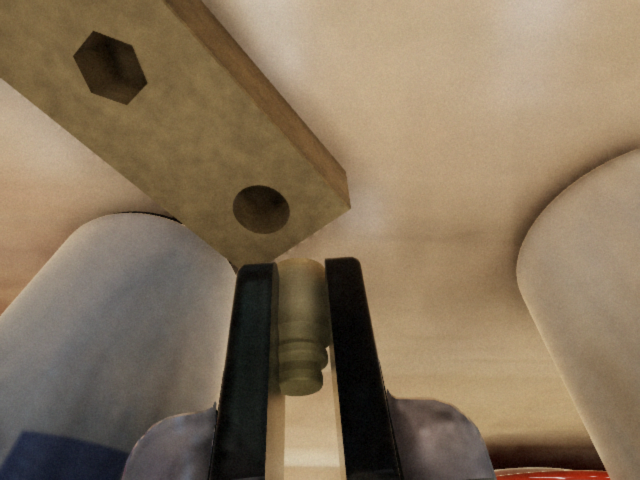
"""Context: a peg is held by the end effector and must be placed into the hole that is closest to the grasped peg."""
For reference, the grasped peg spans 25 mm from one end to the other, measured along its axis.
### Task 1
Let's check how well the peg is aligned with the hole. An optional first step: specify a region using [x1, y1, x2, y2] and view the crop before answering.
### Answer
[160, 140, 460, 440]
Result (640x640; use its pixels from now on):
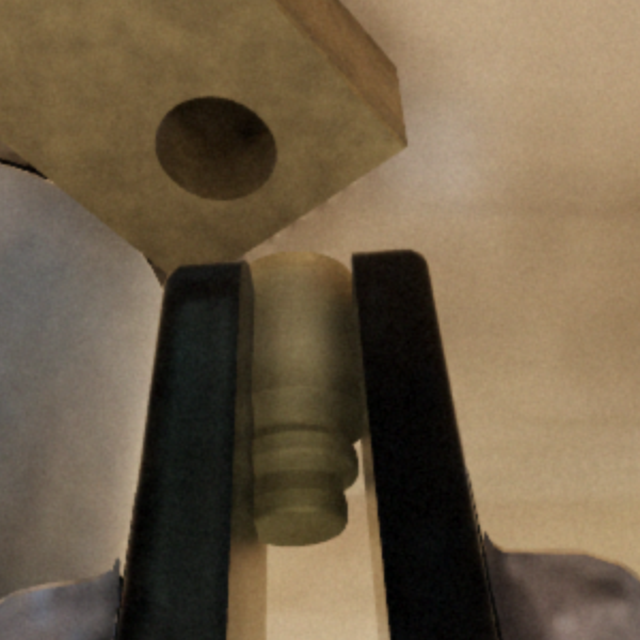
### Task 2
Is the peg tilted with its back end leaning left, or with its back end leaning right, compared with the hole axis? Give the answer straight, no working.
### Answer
Right
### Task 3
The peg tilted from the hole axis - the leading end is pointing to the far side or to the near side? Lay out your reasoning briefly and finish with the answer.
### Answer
Leading end at (294, 288)
20 mm back along its center line: (299, 474)
If it were straight, that would be at (286, 450)
The difference has a component of 27.0 px to the far side
At about 7.31 px/mm, that's 27.0 / 7.31 = 3.7 mm
Its back end leans asin(3.7 / 20) = 11° that way, so its leading end points to the near side
=> Near side
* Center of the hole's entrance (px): (216, 150)
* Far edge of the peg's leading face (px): (285, 325)
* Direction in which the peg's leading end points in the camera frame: [-0.06, -0.75, 0.66]
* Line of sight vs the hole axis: 34 degrees
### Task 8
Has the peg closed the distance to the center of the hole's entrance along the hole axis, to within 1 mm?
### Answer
No
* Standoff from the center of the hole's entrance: 25.3 mm
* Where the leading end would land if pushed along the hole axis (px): (301, 154)
